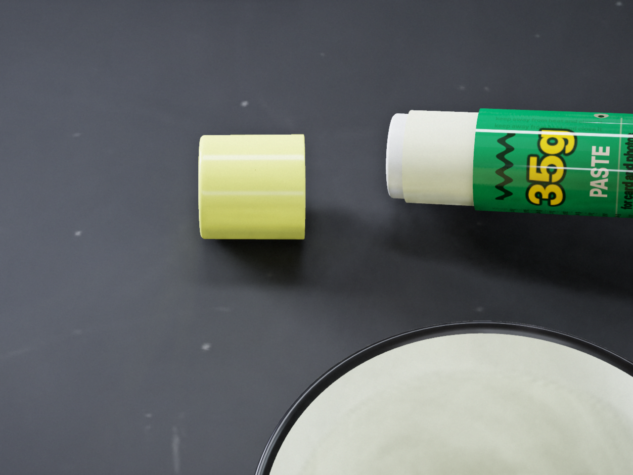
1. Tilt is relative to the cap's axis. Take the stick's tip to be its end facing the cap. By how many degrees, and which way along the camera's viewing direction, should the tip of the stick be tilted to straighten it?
13.7° toward the camera

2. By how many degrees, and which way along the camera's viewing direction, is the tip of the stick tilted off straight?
13.7° away from the camera

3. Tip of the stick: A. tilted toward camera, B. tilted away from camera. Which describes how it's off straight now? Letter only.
B

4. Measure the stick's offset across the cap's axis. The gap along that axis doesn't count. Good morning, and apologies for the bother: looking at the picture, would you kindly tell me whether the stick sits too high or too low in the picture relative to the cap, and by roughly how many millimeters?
Too high, by 9.0 mm

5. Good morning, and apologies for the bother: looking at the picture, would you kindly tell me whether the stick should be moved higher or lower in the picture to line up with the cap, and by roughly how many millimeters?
Lower, by 9.0 mm

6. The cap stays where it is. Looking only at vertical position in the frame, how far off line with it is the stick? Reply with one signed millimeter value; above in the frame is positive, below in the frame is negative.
+9.0 mm

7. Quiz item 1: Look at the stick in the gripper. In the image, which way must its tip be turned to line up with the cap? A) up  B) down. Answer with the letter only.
B

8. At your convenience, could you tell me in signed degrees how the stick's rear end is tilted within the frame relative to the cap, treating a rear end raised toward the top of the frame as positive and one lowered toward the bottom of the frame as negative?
-2.7°
